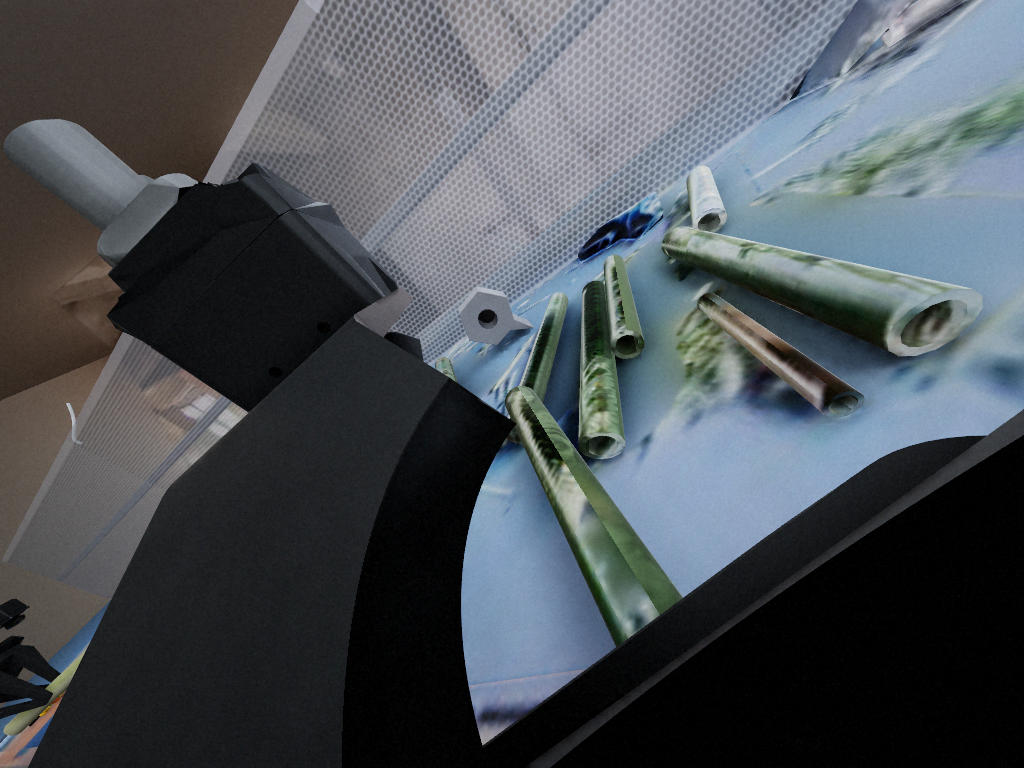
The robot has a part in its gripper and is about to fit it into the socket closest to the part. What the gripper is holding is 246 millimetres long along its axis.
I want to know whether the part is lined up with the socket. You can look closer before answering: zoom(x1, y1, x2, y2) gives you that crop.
zoom(370, 270, 650, 550)
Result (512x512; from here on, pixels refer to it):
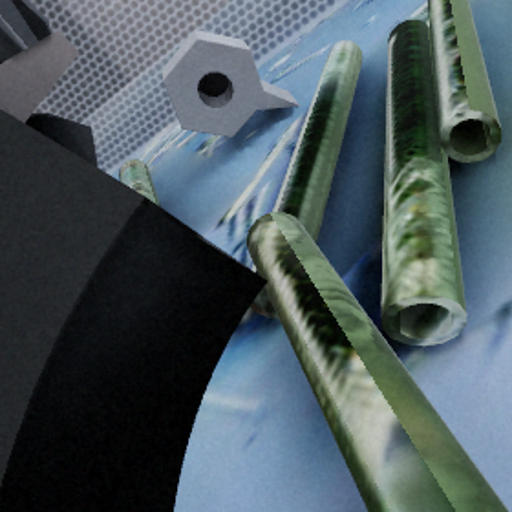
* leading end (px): (276, 239)
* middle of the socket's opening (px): (215, 90)
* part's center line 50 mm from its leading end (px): (313, 303)
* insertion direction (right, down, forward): [-0.14, -0.40, 0.90]
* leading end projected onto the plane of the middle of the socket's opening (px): (227, 104)

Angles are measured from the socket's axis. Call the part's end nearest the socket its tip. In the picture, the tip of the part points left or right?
left

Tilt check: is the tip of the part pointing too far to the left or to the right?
left

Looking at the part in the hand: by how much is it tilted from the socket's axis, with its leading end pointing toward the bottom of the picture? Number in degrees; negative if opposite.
2

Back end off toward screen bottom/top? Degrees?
Toward screen top, 2°

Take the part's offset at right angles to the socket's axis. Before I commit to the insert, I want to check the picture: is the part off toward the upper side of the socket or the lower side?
It's off toward the lower side in the picture.

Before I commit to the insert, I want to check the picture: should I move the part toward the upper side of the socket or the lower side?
Move it toward the upper side in the picture.
